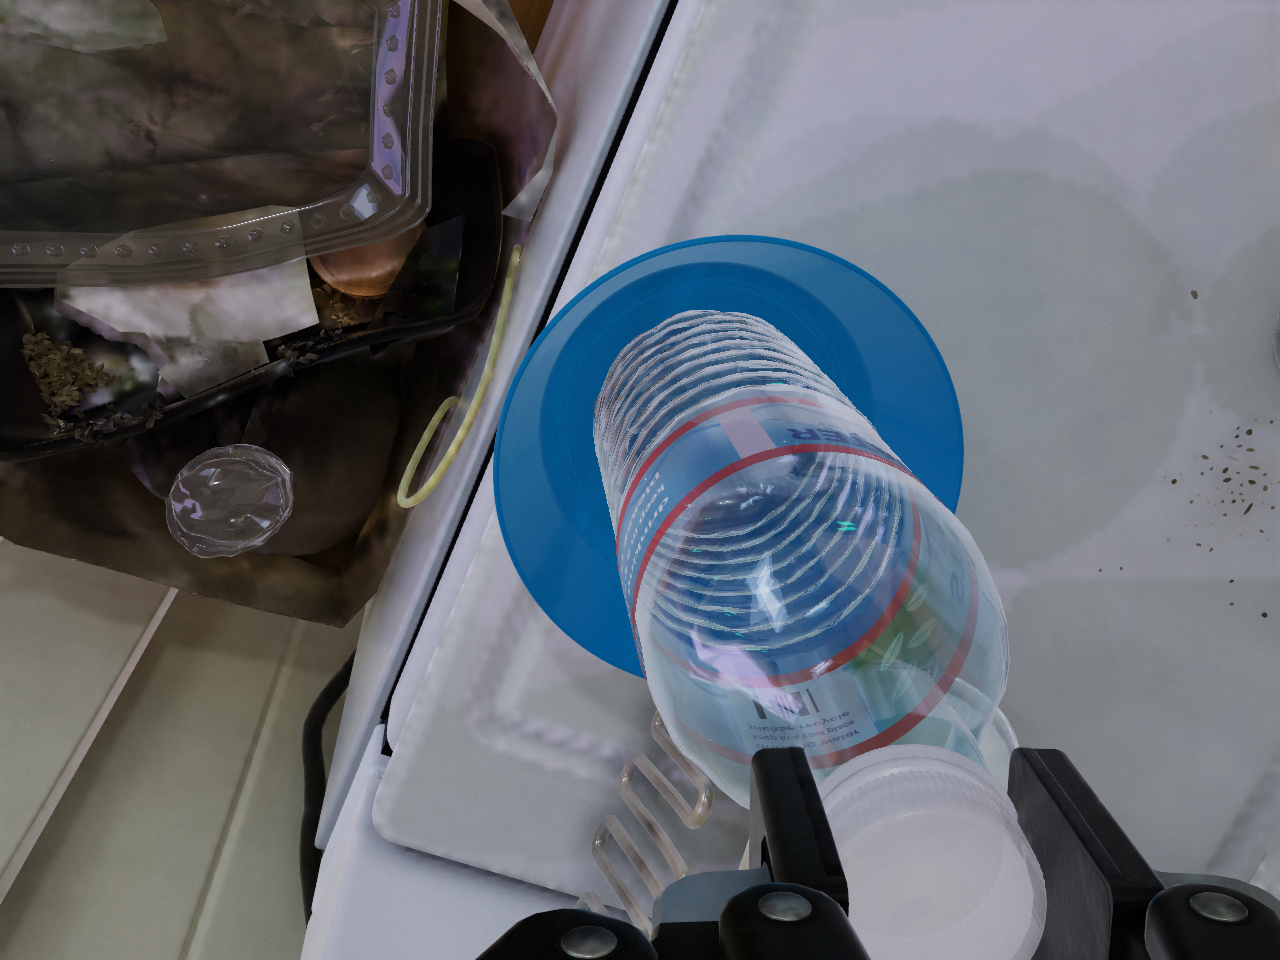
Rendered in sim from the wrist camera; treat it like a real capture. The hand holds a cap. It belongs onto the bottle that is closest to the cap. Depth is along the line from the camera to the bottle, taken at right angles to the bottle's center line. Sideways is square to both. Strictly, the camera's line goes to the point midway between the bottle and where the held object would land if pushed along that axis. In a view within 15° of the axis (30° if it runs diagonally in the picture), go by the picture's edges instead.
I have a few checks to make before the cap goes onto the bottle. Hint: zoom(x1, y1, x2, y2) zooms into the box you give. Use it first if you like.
zoom(650, 520, 1090, 960)
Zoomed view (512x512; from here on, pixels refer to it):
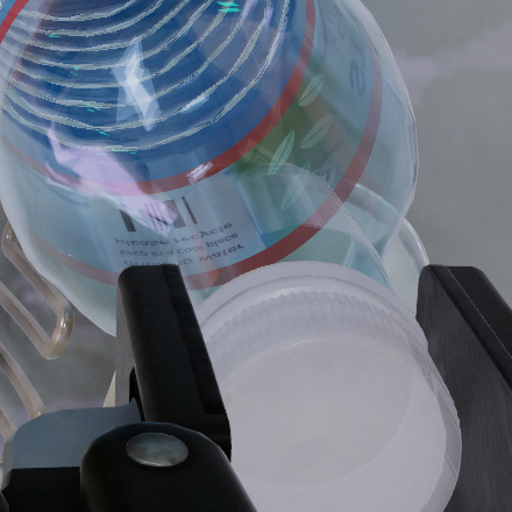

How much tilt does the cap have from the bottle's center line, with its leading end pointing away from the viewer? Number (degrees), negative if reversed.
9

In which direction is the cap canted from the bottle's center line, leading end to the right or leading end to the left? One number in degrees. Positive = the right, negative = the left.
3

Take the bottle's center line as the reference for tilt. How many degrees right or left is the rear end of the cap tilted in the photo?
3° left.

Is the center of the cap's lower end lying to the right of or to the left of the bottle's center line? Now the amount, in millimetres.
Left, 3.5 mm

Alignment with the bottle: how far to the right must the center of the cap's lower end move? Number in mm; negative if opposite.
3.5

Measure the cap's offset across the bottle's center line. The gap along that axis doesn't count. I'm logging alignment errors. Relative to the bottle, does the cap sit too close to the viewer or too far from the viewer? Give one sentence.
It sits too close to the viewer.

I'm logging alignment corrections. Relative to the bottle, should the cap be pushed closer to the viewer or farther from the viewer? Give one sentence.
It should be pushed farther from the viewer.
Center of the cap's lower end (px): (299, 384)
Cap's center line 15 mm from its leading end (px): (328, 459)
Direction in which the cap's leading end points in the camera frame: [0.01, -0.21, 0.98]
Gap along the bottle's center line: 19.4 mm
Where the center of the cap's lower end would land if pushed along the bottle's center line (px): (249, 290)
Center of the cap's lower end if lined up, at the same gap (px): (351, 412)
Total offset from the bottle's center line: 7.2 mm
